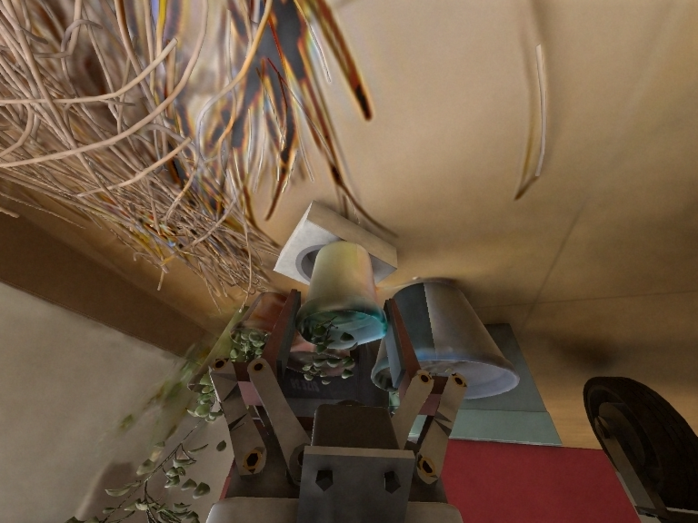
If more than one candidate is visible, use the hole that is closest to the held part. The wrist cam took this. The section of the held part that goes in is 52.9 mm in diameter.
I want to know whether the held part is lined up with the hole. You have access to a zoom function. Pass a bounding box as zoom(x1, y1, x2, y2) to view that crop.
zoom(250, 210, 480, 440)
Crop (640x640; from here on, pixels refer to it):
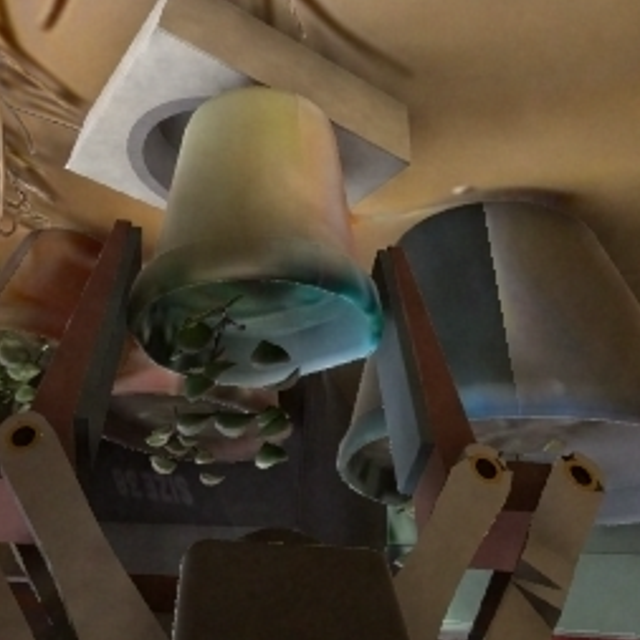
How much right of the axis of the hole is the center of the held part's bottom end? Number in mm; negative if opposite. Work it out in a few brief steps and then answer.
Leading end at (260, 136), hole at (219, 164)
Gap along the axis ≈ 3.9 mm
Pushed straight in, it lands at (261, 127)
Its miss has a component of 35.2 px right
Scale that way ≈ 2.81 px/mm
Offset = 35.2 / 2.81 = 12.5 mm
=> 12.5
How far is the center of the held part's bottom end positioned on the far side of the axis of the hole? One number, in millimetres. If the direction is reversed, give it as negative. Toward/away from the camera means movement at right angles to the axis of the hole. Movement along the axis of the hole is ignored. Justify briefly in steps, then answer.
Leading end at (260, 136), hole at (219, 164)
Gap along the axis ≈ 3.9 mm
Pushed straight in, it lands at (261, 127)
Its miss has a component of 43.3 px closer to the camera
Scale that way ≈ 1.85 px/mm
Offset = 43.3 / 1.85 = 23.4 mm
=> -23.4
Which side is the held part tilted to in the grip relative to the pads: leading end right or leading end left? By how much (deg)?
1° left
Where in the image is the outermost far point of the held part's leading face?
(250, 179)
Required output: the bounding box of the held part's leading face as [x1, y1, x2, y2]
[188, 83, 331, 180]
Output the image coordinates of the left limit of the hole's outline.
(142, 151)
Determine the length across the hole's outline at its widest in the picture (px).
155
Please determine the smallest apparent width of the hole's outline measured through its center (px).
98
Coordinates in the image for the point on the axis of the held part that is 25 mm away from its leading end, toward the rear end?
(258, 194)
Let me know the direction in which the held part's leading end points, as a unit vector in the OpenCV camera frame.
[0.00, -0.74, 0.67]
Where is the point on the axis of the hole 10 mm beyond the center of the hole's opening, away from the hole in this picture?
(214, 185)
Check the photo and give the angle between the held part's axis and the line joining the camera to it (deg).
47
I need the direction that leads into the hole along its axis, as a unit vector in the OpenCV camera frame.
[0.09, -0.74, 0.67]
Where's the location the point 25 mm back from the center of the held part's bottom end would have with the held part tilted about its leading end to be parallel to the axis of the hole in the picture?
(251, 193)
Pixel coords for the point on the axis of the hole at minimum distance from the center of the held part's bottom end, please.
(217, 172)
